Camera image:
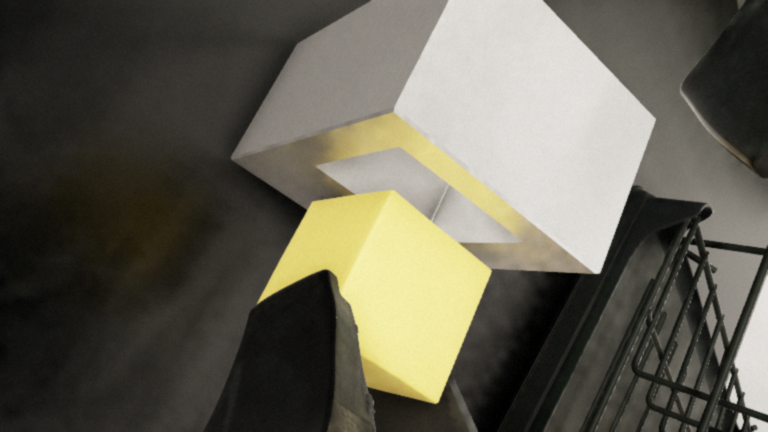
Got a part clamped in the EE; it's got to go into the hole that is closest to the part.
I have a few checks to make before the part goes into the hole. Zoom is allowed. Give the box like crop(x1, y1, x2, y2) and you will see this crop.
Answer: crop(170, 2, 600, 432)
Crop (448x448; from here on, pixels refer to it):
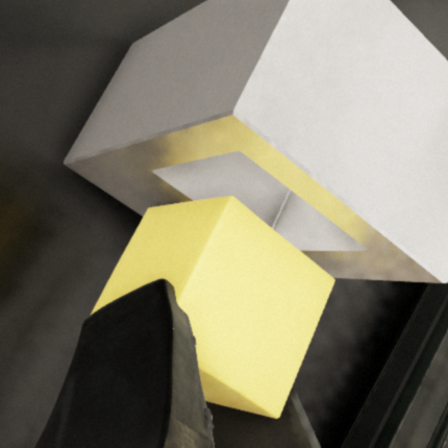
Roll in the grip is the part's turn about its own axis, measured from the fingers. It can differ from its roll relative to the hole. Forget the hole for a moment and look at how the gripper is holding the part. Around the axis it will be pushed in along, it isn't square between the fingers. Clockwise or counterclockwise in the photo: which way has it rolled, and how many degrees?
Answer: counterclockwise, 10 degrees
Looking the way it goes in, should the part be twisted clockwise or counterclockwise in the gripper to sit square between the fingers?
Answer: It should be twisted clockwise in the gripper.
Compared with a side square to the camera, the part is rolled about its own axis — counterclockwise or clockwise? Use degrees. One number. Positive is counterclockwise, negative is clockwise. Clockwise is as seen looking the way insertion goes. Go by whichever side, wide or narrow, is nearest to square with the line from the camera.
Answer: -33
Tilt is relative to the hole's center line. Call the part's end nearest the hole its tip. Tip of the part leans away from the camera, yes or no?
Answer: Yes
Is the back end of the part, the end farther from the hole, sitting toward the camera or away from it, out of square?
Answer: Toward the camera
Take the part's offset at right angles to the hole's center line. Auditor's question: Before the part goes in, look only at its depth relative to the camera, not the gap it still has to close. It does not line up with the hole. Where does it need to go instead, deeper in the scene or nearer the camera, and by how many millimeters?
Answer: Nearer the camera, 13.5 mm
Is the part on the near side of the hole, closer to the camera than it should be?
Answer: No
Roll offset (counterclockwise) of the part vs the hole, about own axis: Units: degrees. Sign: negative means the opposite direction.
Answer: -3
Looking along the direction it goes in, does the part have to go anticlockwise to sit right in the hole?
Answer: Yes
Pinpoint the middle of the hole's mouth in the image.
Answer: (254, 208)
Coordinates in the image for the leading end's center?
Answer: (239, 241)
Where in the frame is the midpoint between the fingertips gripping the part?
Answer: (191, 336)
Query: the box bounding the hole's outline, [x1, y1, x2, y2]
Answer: [149, 150, 369, 251]
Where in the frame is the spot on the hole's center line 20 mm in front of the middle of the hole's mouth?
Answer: (215, 289)
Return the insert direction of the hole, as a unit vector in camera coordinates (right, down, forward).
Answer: [0.42, -0.86, 0.30]
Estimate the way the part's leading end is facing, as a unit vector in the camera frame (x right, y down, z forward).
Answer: [0.41, -0.84, 0.36]
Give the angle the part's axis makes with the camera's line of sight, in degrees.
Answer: 70°
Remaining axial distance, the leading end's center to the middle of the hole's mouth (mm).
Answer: 4.1 mm
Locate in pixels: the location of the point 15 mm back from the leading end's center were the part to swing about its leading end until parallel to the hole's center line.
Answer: (212, 298)
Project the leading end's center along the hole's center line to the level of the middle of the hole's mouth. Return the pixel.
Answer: (246, 226)
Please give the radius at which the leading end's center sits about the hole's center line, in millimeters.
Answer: 13.5 mm
